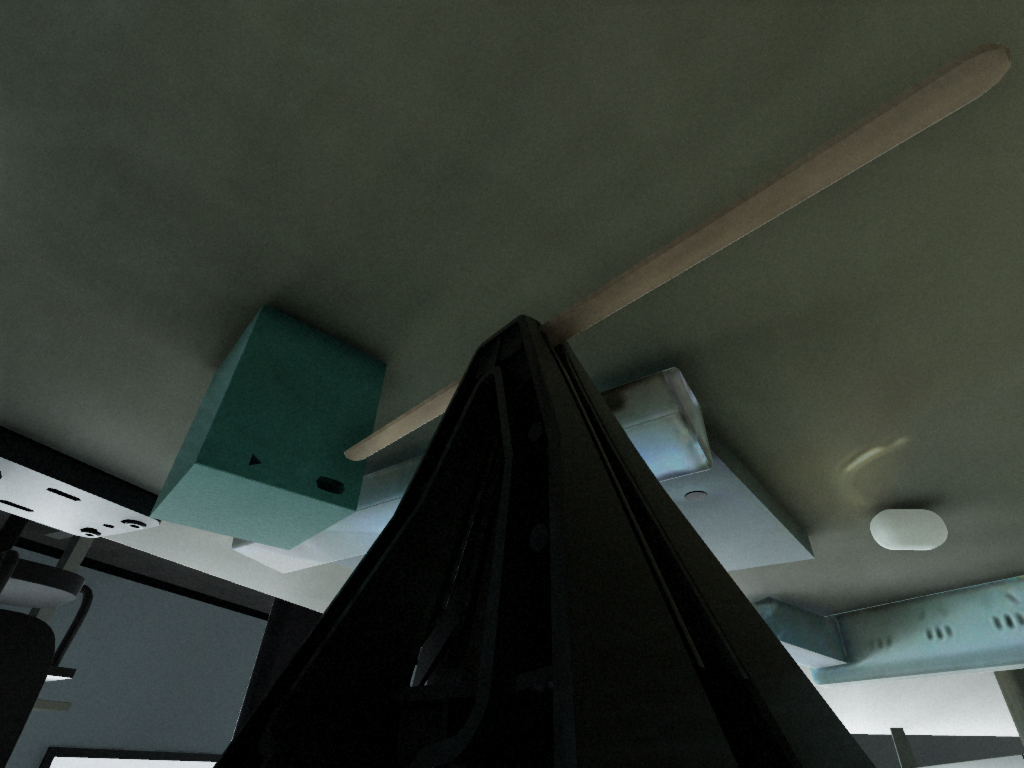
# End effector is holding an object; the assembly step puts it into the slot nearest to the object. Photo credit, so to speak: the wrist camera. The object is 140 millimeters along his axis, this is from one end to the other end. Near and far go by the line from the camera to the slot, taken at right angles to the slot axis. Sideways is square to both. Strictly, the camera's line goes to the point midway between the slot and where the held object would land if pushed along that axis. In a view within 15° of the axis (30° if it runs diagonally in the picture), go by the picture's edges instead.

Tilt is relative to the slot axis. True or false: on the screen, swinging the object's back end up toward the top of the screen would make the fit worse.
False

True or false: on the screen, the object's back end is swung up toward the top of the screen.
False

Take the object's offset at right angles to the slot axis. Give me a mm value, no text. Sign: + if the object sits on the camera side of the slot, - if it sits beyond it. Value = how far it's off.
-4

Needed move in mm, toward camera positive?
4 mm

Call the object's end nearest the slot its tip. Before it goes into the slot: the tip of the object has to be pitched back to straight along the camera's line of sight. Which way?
Toward the lens

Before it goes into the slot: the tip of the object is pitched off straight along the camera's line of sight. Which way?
Away from the lens

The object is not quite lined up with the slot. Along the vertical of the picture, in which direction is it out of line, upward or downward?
Upward

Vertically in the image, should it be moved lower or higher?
Lower
